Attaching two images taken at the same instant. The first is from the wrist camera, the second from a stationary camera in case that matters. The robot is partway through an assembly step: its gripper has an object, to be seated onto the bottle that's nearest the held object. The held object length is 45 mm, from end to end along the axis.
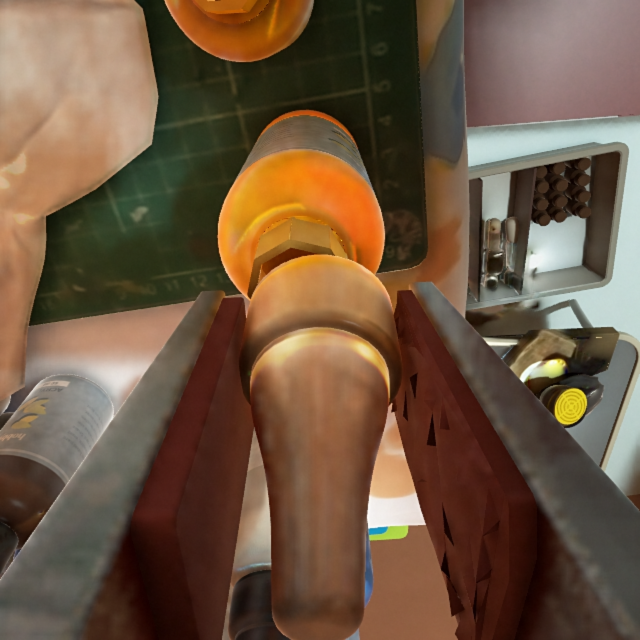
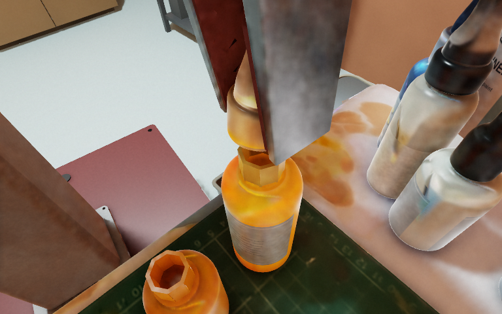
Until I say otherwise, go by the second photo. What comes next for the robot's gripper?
Tilt the object's rear end 4° to the left, pivoting on its leading end. Shift the object 4 mm toward the viewer. Then push it straight on.
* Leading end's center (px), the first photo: (320, 317)
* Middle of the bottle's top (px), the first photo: (298, 288)
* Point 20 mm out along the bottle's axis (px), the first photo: (294, 355)
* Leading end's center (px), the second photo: (259, 128)
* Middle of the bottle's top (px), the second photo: (261, 150)
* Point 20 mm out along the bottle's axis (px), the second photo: (260, 107)
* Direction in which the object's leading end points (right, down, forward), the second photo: [-0.03, 0.66, 0.75]
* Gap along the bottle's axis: 7 mm
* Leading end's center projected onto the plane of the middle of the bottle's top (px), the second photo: (259, 142)
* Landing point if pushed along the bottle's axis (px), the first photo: (320, 295)

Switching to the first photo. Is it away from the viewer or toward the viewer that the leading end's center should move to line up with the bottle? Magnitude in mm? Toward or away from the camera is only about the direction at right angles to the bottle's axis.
Toward, 1 mm

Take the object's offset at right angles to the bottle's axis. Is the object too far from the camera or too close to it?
Too far from the camera, by 1 mm.
